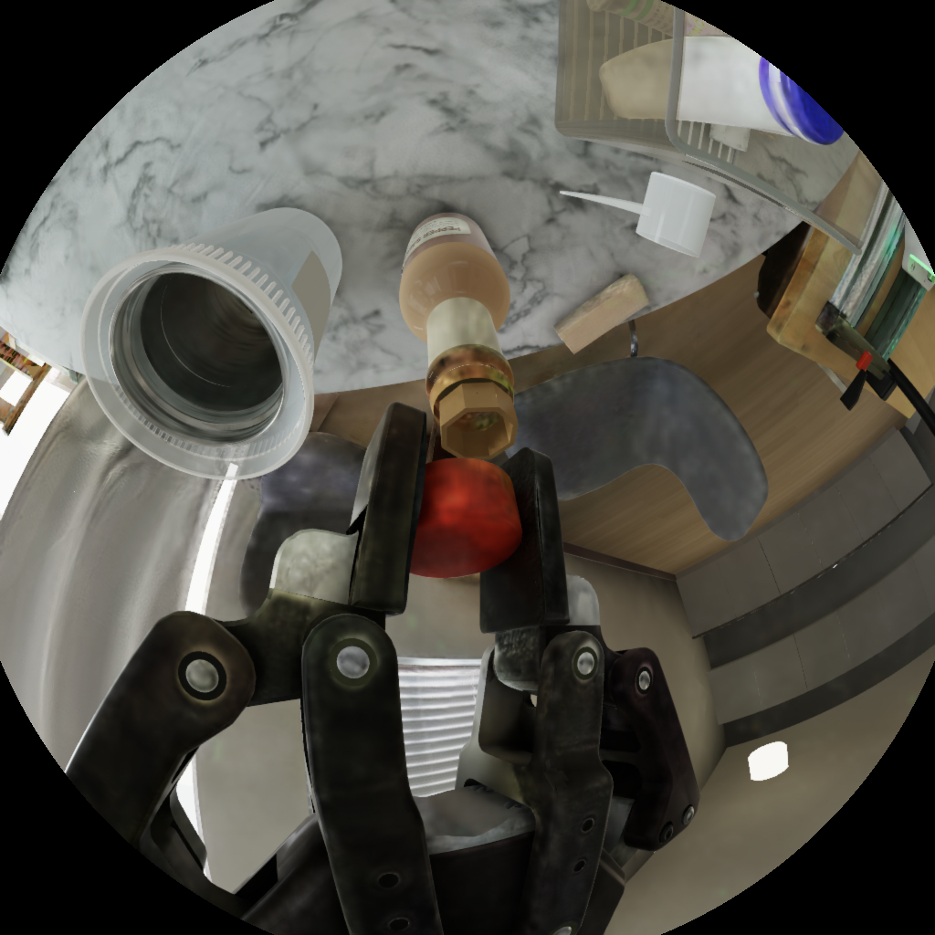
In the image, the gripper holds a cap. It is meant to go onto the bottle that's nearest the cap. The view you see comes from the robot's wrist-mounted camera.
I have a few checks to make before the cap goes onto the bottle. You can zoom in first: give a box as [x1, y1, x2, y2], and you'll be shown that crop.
[290, 260, 550, 520]
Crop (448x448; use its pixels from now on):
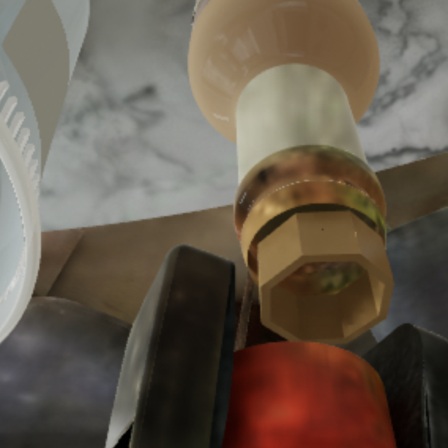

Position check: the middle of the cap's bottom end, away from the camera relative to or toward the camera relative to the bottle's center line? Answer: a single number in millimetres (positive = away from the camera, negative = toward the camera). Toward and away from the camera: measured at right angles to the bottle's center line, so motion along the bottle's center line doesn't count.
-5.2
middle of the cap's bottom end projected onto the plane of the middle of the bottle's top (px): (268, 286)
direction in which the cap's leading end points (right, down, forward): [-0.14, -0.70, 0.70]

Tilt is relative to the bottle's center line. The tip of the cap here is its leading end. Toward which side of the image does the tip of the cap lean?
Left

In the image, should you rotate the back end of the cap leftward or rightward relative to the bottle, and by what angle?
Leftward, 3°
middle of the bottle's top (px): (327, 303)
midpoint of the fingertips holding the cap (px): (290, 328)
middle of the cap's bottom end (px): (279, 411)

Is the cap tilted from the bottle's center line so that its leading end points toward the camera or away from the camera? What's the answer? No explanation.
away
